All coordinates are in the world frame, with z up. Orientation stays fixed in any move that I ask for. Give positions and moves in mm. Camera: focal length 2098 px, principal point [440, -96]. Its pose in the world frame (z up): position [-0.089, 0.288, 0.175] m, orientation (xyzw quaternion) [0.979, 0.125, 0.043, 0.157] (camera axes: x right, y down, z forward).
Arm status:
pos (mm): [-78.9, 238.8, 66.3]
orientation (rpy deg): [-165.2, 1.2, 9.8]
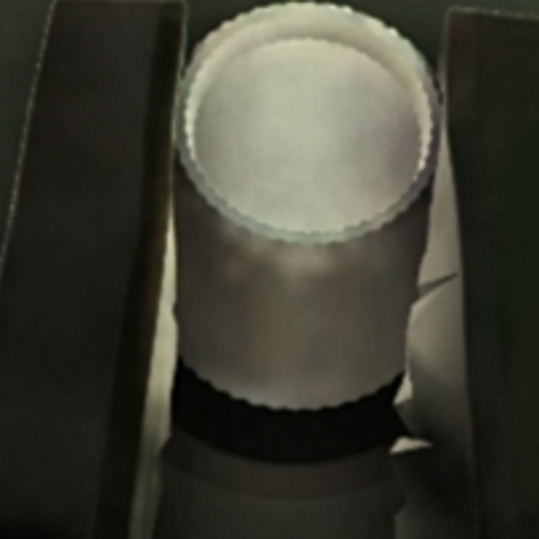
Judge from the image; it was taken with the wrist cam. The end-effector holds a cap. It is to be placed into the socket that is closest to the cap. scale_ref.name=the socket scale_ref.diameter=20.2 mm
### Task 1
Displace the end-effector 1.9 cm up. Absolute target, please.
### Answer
[-78.9, 238.8, 85.3]
